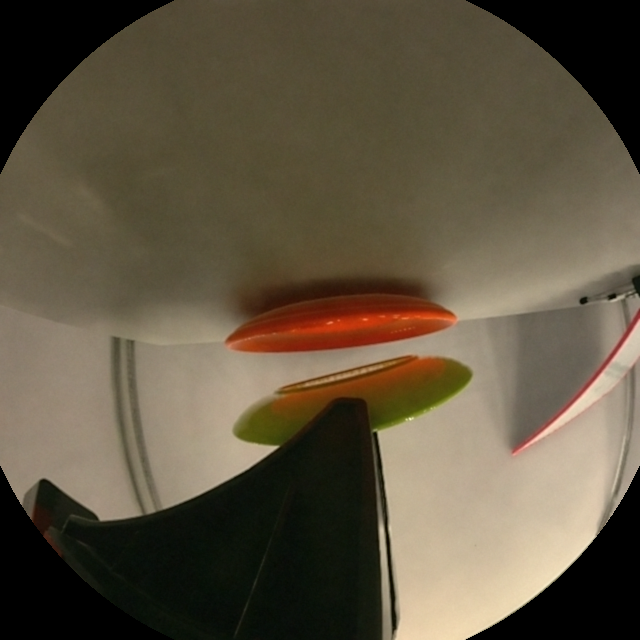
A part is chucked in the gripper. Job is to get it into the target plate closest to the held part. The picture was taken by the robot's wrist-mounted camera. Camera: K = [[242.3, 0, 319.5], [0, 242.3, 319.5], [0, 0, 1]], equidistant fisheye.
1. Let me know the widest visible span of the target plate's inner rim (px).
223

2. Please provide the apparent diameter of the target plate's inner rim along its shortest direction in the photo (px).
24

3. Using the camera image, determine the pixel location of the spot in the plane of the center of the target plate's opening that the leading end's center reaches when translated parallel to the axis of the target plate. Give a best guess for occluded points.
(342, 340)

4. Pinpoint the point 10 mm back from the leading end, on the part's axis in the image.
(349, 387)

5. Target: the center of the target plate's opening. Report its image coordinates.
(342, 341)

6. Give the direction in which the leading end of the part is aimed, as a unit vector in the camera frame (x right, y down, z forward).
[-0.23, -0.96, 0.19]

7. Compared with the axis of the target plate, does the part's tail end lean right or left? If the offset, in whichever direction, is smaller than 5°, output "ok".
right

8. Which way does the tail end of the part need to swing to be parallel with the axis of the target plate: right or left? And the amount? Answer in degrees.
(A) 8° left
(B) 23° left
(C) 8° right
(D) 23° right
A

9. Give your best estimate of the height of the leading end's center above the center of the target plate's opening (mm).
20

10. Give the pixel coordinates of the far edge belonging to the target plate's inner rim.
(342, 348)
